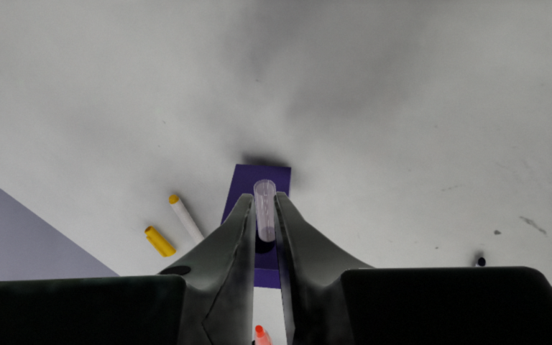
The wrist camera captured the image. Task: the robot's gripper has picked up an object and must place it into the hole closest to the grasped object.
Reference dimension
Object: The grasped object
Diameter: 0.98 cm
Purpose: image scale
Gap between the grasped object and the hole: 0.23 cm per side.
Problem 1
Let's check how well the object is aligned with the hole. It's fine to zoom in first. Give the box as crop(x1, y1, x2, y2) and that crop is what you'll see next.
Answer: crop(210, 190, 310, 290)
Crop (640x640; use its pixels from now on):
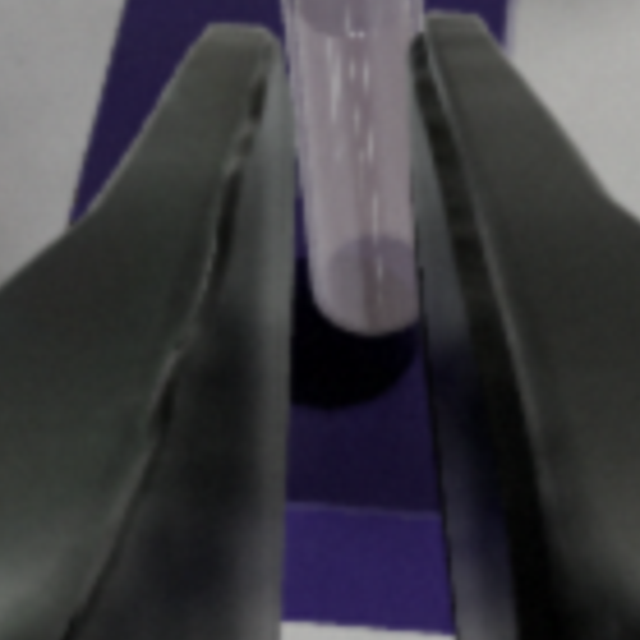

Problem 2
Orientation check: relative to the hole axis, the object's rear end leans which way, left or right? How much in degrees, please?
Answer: left, 1 deg

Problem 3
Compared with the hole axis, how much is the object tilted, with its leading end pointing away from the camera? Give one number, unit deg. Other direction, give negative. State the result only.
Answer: -1

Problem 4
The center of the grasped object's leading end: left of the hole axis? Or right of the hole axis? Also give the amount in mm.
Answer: right, 3.7 mm

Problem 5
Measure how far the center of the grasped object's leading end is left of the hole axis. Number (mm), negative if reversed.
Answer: -3.7

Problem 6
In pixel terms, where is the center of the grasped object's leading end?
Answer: (375, 280)

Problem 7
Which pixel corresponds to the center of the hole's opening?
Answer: (331, 328)

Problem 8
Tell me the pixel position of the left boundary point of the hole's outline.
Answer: (240, 336)

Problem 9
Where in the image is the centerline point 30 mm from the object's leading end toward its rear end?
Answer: (354, 29)

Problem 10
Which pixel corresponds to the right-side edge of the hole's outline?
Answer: (421, 321)

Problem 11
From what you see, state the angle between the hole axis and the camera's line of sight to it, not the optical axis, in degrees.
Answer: 32 deg

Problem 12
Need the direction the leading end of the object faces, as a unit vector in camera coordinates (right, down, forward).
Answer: [0.03, 0.70, 0.71]

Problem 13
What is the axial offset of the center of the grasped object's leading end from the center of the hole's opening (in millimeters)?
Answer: 5.3 mm

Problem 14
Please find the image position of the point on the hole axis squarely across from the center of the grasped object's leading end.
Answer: (327, 291)

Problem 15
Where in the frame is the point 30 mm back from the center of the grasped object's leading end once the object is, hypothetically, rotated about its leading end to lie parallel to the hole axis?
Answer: (360, 32)

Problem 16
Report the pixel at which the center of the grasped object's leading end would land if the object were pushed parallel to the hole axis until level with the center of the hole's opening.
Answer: (377, 318)
